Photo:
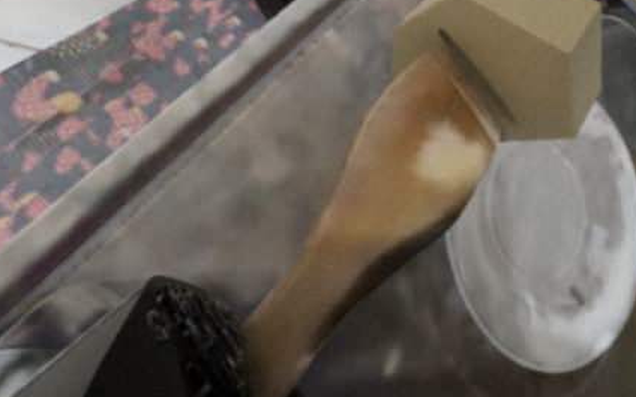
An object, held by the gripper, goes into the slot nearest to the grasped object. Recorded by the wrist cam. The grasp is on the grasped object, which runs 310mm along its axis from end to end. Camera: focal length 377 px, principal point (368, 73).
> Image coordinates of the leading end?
(469, 88)
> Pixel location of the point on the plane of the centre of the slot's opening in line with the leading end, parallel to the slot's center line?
(476, 79)
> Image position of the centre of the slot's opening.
(478, 78)
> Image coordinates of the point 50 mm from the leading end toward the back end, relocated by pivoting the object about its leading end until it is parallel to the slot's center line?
(412, 161)
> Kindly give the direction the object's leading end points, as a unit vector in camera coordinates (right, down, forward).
[0.56, -0.48, 0.68]
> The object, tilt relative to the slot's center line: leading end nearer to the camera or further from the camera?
further
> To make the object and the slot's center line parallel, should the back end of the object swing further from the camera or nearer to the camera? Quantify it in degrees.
further, 16°
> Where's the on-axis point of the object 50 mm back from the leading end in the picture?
(424, 149)
